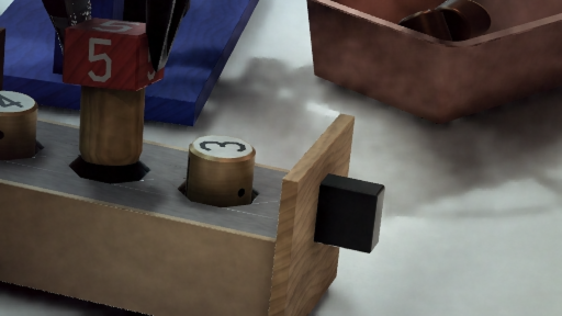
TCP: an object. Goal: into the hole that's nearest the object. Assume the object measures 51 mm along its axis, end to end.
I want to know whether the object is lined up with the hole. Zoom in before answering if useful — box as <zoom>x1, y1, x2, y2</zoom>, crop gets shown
<zoom>0, 0, 270, 270</zoom>
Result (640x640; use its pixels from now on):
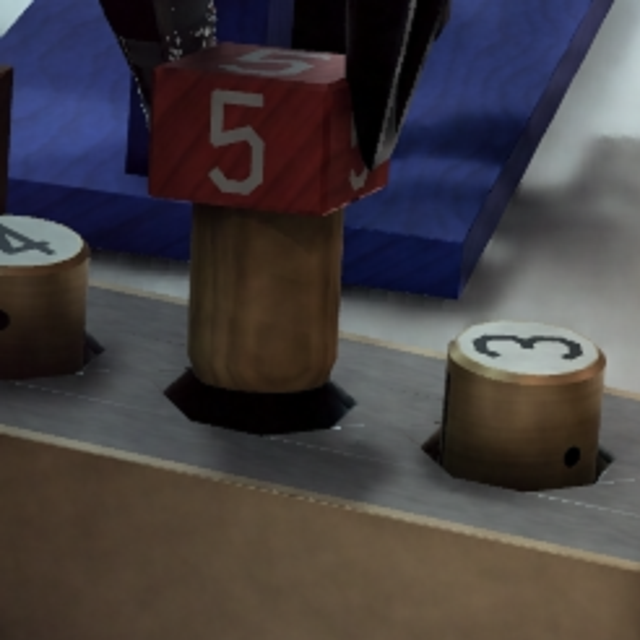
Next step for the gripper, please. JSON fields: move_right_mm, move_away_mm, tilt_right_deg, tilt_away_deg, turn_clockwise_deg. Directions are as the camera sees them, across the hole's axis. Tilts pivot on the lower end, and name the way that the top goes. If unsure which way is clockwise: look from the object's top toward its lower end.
{"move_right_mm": 0.1, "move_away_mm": 2.6, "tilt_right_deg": 2, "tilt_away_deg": -10, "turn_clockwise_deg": 0}
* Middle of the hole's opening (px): (259, 398)
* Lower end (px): (261, 378)
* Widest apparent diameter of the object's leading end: 139 px
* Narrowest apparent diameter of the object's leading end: 31 px
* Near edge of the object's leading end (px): (259, 393)
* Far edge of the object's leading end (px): (262, 363)
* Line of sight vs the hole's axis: 68°
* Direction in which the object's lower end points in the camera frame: [-0.06, 0.97, 0.22]
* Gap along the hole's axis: 4.5 mm
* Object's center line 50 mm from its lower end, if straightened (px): (282, 82)
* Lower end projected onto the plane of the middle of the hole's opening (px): (259, 404)
